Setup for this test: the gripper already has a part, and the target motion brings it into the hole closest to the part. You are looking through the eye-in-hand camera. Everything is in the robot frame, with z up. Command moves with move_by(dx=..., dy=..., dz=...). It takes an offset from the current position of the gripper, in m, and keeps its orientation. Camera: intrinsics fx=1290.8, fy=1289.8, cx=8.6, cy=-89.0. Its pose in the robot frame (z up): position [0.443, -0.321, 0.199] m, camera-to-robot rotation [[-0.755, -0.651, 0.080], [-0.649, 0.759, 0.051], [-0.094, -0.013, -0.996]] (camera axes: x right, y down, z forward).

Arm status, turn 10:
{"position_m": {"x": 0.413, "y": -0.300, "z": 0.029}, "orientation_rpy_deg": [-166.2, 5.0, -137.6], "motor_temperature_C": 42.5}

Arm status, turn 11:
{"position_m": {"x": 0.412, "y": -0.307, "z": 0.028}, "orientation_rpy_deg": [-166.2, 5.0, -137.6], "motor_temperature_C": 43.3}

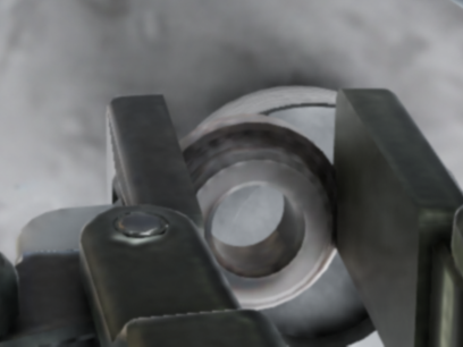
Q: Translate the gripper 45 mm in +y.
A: move_by(dx=0.000, dy=0.045, dz=0.000)
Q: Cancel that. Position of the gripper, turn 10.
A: {"x": 0.413, "y": -0.300, "z": 0.029}
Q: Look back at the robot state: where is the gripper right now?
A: {"x": 0.412, "y": -0.307, "z": 0.028}
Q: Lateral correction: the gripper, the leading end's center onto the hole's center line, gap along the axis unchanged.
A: move_by(dx=-0.015, dy=0.000, dz=0.000)
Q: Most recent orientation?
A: [-166.2, 5.0, -137.6]
